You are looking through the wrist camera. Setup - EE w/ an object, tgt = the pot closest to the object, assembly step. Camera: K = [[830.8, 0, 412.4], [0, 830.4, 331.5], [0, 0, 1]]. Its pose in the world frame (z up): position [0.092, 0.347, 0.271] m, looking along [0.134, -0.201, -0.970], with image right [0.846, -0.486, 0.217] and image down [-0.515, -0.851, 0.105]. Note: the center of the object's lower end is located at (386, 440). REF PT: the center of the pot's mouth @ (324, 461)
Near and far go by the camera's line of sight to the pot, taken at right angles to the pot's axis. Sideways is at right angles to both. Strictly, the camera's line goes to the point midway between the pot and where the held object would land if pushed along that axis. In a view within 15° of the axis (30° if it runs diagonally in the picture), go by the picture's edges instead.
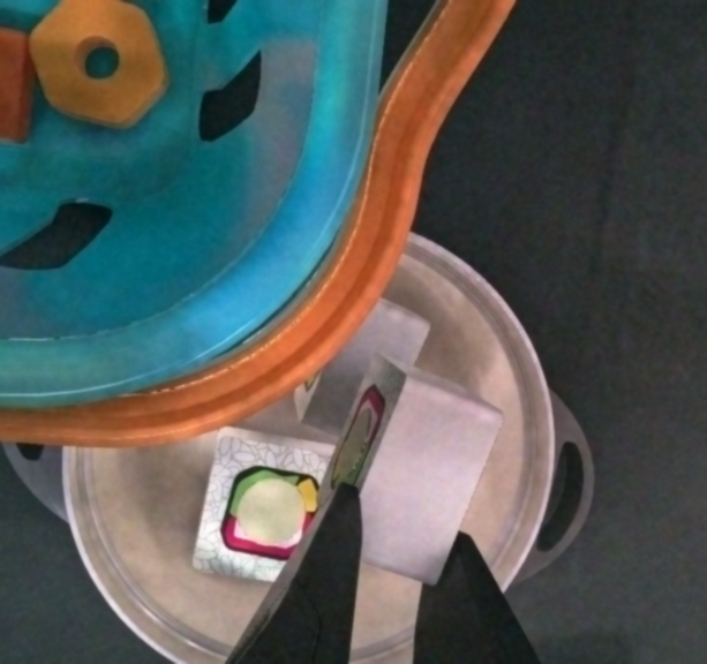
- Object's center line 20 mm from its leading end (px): (403, 461)
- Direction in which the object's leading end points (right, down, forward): [-0.21, -0.10, 0.97]
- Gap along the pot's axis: 3.8 mm
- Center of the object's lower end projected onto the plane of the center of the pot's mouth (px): (383, 436)
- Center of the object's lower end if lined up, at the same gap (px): (326, 466)
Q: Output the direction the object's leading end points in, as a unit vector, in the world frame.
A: [0.00, -0.01, -1.00]
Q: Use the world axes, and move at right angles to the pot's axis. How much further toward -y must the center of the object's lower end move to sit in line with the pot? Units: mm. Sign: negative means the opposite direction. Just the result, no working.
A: -2.3
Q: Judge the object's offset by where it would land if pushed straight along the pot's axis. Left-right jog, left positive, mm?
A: 14.8 mm
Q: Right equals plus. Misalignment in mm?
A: 14.8 mm
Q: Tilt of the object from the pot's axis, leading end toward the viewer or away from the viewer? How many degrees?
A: 0°
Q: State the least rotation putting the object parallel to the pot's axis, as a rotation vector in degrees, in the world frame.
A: [0, 0, 0]
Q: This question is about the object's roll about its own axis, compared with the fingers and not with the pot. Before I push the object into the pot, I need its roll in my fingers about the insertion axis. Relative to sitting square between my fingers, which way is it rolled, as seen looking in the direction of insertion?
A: Counterclockwise
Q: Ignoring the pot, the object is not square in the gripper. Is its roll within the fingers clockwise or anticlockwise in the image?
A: Anticlockwise
